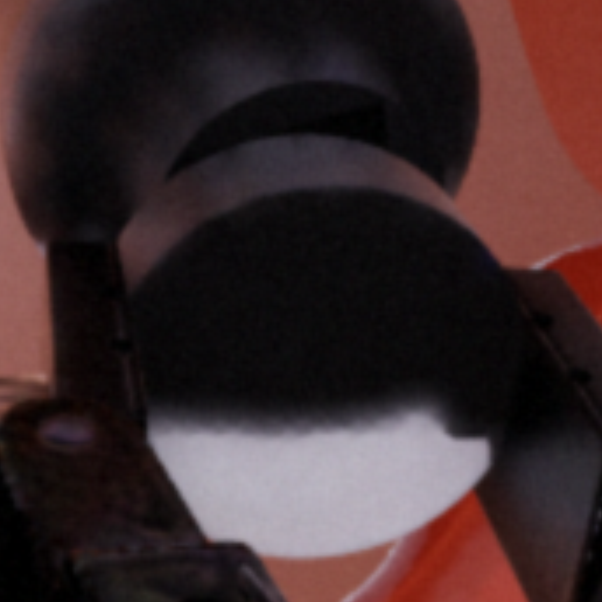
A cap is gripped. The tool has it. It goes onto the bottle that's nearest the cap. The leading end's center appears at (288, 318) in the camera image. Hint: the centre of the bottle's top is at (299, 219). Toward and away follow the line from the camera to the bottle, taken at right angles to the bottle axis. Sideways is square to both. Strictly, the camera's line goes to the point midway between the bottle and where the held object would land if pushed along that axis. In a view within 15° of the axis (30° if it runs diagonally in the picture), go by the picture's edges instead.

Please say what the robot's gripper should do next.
Swing the cap's back end 3° right and 7° away from the camera, pivoting on its leading end. Shift the cap 6.1 mm right and 4.1 mm towards the camera. Then slide it straight on.
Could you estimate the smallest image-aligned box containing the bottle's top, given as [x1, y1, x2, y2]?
[154, 79, 446, 347]
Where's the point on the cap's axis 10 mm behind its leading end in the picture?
(307, 361)
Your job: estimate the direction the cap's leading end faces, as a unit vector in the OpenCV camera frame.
[0.04, -0.39, 0.92]
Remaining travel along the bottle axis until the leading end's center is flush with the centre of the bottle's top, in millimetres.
9.1 mm
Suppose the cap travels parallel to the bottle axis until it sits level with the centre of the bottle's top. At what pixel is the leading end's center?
(265, 277)
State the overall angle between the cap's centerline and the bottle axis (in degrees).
8
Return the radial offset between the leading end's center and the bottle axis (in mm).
7.4
